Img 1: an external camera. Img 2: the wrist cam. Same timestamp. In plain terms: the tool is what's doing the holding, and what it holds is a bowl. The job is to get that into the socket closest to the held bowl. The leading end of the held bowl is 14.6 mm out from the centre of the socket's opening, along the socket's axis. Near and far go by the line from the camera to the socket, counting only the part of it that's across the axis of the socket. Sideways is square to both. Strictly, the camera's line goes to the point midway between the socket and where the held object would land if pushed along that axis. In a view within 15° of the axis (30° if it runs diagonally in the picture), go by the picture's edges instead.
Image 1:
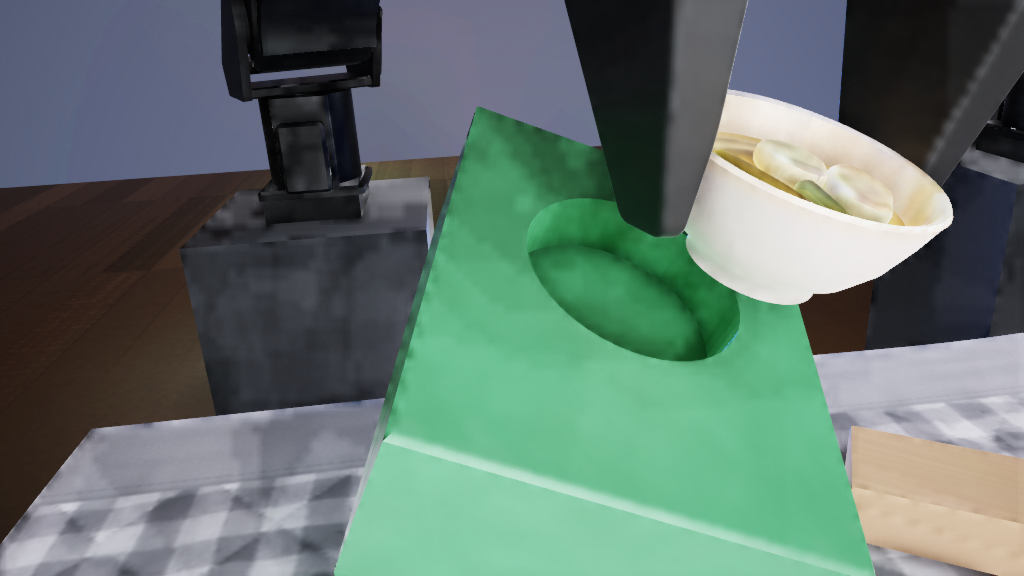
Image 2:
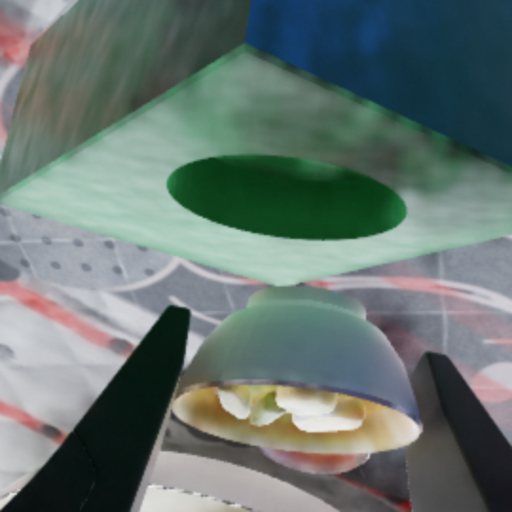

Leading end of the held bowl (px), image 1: [749, 263]
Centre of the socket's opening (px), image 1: [635, 272]
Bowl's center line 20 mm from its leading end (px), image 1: [807, 150]
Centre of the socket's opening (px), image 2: [286, 202]
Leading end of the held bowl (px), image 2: [306, 309]
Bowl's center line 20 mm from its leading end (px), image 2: [295, 421]
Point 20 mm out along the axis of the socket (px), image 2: [271, 318]
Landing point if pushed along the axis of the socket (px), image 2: [315, 231]
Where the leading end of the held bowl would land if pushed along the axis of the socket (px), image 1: [704, 325]
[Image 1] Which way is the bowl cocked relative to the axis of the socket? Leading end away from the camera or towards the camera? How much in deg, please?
Towards, 5°
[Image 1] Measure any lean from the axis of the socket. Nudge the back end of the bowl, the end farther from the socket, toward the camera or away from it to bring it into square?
Toward the camera
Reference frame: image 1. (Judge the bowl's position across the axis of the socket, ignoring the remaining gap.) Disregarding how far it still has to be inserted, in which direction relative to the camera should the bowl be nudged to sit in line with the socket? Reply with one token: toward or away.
away
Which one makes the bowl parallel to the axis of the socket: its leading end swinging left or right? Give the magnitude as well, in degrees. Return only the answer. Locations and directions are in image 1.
Left, 7°
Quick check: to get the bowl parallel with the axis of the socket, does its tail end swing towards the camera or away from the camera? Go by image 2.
Away
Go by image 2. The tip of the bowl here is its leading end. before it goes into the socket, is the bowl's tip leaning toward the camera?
no
